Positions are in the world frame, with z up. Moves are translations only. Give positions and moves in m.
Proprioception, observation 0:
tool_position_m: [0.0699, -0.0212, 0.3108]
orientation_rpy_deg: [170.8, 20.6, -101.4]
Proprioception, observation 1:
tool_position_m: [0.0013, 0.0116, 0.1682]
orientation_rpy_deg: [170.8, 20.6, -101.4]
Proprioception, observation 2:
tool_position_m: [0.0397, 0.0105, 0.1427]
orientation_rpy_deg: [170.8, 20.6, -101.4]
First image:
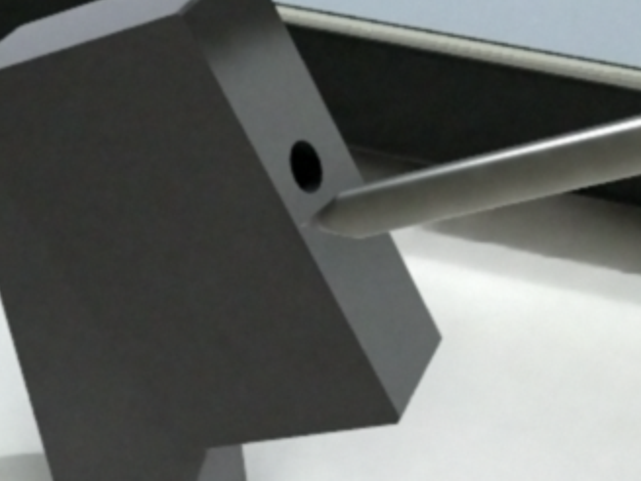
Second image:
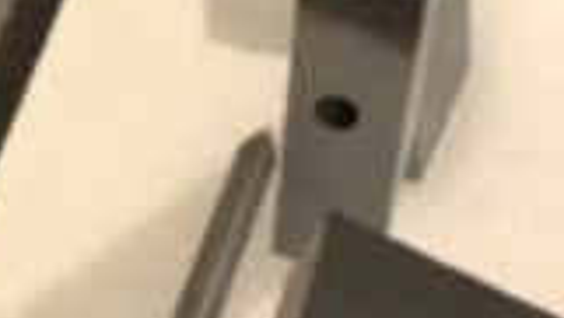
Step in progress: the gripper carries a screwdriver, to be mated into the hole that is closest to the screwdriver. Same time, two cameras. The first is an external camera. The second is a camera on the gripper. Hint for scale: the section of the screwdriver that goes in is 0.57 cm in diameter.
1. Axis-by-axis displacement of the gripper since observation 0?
[-0.0302, 0.0317, -0.1681]
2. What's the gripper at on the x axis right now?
0.0397
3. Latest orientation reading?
[170.8, 20.6, -101.4]
